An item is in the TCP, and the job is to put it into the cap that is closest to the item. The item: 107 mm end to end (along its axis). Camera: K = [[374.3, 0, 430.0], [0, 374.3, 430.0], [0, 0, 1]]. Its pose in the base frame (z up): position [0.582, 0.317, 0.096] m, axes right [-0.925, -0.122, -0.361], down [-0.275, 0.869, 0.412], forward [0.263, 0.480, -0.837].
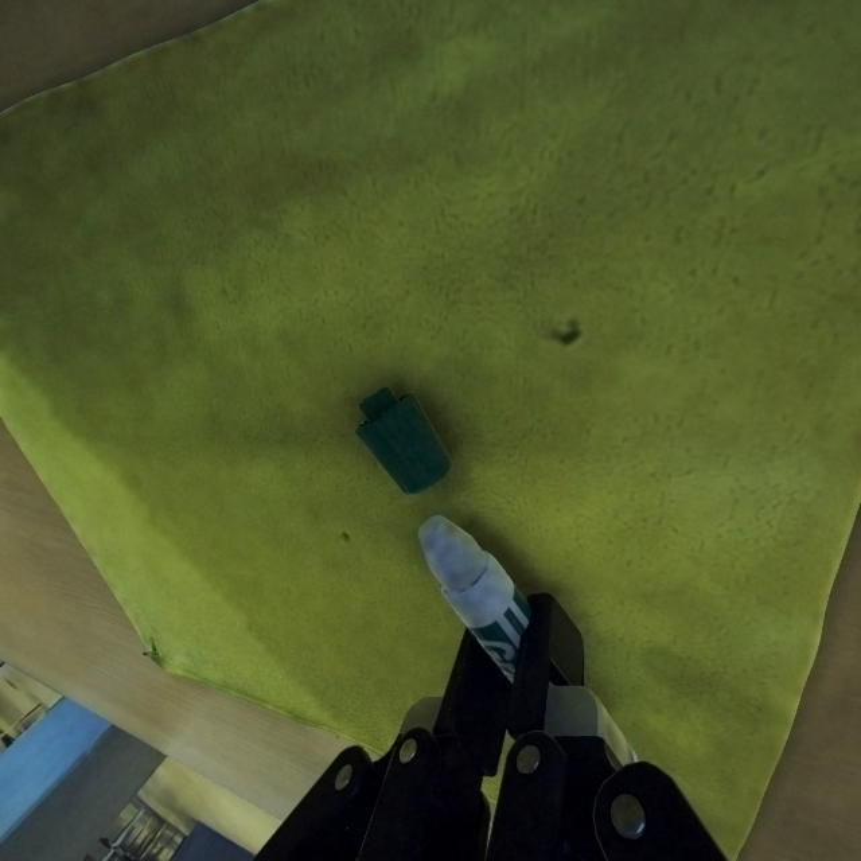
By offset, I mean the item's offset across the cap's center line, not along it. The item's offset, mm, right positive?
-7.1 mm
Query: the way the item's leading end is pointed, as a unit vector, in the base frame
[0.68, -0.73, 0.07]
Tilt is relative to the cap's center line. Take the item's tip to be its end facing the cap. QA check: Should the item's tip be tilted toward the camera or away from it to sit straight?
The tip should be tilted 3° away from the camera.
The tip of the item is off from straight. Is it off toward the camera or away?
toward
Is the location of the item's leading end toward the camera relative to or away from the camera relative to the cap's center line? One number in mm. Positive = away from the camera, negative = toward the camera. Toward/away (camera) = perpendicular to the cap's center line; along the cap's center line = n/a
-8.0
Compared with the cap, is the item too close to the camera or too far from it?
Too close
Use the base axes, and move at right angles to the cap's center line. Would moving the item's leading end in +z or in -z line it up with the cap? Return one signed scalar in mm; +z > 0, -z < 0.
-10.7
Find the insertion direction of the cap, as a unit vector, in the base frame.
[0.68, -0.73, 0.01]
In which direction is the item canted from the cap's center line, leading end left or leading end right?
Left
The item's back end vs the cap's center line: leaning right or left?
Right
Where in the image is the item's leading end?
[430, 525]
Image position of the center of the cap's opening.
[428, 477]
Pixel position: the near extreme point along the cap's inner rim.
[434, 483]
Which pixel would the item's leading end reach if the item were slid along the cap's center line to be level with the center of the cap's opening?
[412, 500]
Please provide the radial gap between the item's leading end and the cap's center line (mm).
10.7 mm
